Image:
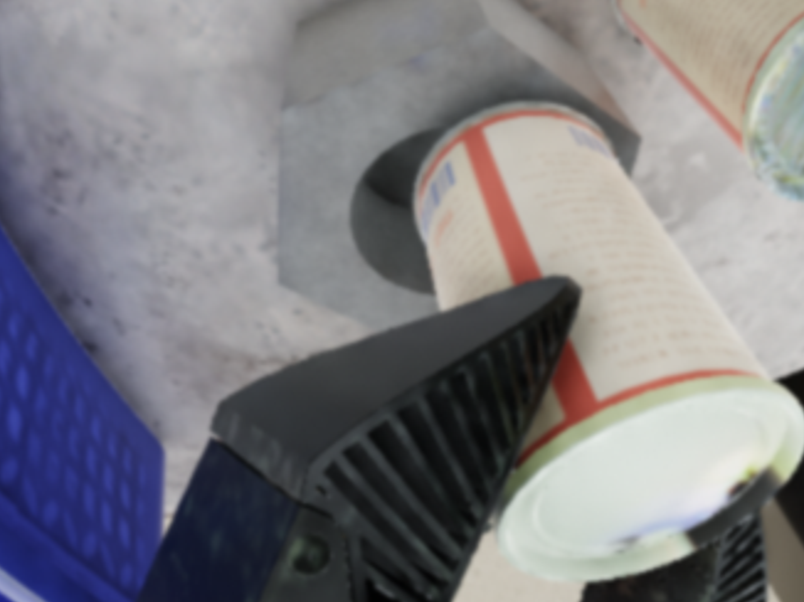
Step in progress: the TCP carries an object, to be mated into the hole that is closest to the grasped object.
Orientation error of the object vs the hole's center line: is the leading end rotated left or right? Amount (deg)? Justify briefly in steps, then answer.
Leading end at (518, 194)
50 mm back along its center line: (582, 338)
If it were straight, that would be at (578, 343)
The difference has a component of 5.3 px right
At about 5.34 px/mm, that's 5.3 / 5.34 = 1.0 mm
Its back end leans asin(1.0 / 50) = 1° that way, so its leading end points left
Final answer: left, 1 degree

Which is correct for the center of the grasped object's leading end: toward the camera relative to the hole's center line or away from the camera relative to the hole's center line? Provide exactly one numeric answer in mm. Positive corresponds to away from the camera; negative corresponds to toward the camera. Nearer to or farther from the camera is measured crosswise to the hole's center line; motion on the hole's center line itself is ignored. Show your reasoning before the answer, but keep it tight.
Leading end at (518, 194), hole at (456, 217)
Gap along the axis ≈ 4.3 mm
Pushed straight in, it lands at (514, 185)
Its miss has a component of 14.4 px toward the camera
Scale that way ≈ 3.23 px/mm
Offset = 14.4 / 3.23 = 4.5 mm
Final answer: -4.5

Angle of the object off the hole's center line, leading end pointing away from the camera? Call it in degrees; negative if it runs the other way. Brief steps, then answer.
Leading end at (518, 194)
50 mm back along its center line: (582, 338)
If it were straight, that would be at (578, 343)
The difference has a component of 3.3 px toward the camera
At about 3.38 px/mm, that's 3.3 / 3.38 = 1.0 mm
Its back end leans asin(1.0 / 50) = 1° that way, so its leading end points away from the camera
Final answer: 1

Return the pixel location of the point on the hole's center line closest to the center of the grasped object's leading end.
(458, 227)
